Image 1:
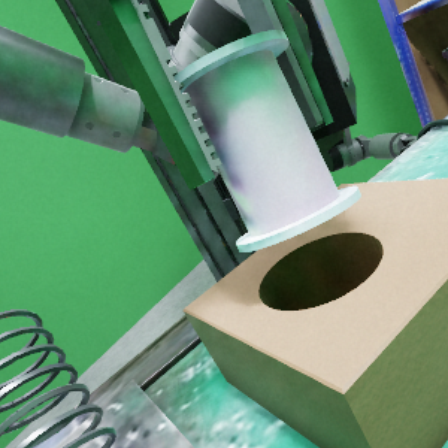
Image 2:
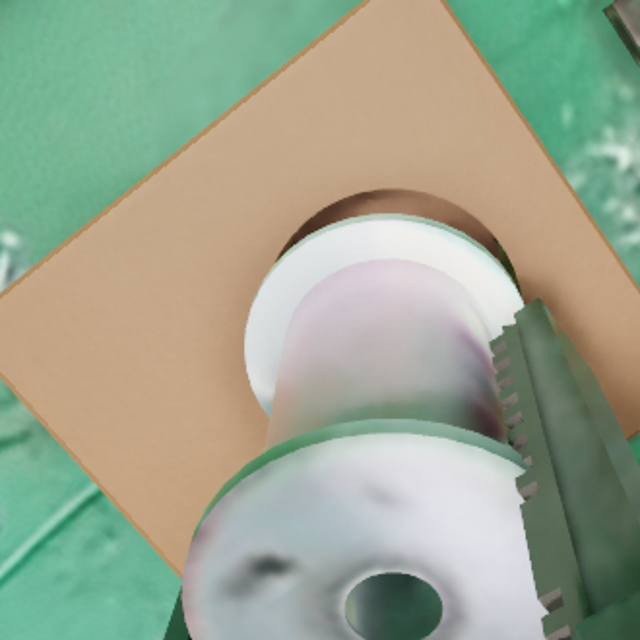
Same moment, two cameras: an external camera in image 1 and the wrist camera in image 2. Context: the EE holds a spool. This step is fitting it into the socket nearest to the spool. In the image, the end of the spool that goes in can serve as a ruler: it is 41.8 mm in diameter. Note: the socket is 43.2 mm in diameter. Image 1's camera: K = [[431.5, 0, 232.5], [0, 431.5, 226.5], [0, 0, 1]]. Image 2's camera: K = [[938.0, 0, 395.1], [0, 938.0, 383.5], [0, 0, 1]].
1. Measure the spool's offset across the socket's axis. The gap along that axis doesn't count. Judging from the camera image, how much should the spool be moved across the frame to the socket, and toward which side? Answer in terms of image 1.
0.6 mm toward the left
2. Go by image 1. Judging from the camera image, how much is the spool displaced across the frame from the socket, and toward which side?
0.6 mm toward the right
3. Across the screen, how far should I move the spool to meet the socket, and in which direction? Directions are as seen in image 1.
0.6 mm to the left
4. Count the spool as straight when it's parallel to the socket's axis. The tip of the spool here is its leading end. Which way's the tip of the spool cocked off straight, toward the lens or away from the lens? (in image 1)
Toward
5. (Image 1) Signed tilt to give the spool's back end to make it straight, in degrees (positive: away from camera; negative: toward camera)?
-13.0°
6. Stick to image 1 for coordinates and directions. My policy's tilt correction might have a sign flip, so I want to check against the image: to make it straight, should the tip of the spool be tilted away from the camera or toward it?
The tip should be tilted away from the camera.
